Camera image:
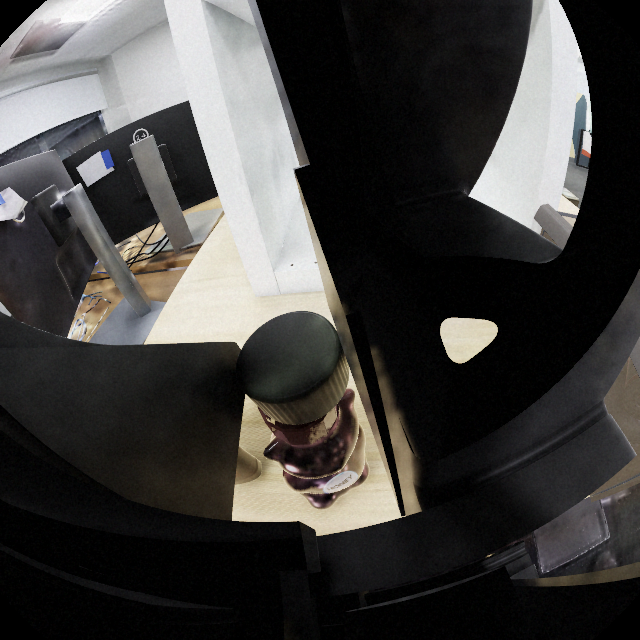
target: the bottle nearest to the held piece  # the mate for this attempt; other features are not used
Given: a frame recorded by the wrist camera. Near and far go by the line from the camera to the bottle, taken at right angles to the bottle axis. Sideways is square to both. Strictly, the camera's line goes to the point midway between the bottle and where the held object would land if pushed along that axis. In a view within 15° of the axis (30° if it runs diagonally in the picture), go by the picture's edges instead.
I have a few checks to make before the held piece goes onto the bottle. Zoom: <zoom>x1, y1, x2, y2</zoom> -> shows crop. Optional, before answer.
<zoom>190, 300, 370, 480</zoom>
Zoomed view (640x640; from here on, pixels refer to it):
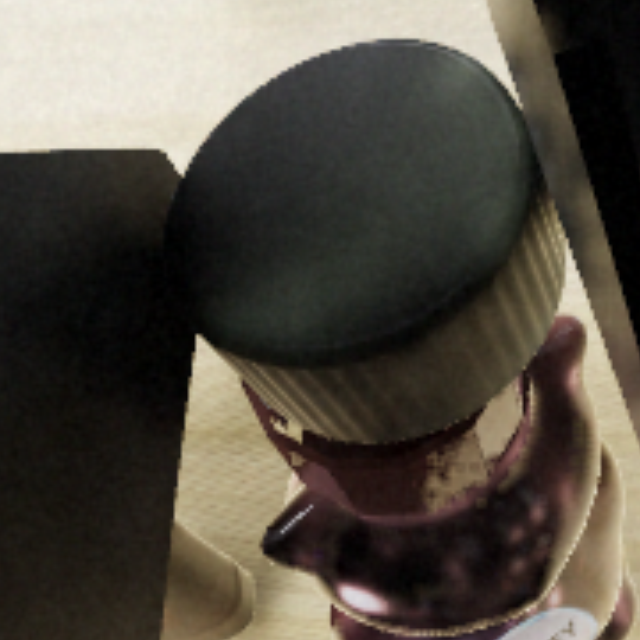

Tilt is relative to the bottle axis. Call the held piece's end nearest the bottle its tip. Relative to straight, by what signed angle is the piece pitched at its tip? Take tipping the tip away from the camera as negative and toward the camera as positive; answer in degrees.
-3°

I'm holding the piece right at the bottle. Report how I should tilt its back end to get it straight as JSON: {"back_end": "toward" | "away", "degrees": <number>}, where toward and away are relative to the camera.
{"back_end": "away", "degrees": 3}
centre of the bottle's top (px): (371, 343)
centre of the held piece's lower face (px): (394, 276)
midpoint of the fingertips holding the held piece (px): (335, 133)
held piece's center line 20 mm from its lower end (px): (329, 181)
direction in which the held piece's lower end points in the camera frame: [0.25, 0.60, 0.76]
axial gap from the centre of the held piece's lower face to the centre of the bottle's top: 14.2 mm
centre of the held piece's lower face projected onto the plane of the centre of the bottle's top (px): (417, 340)
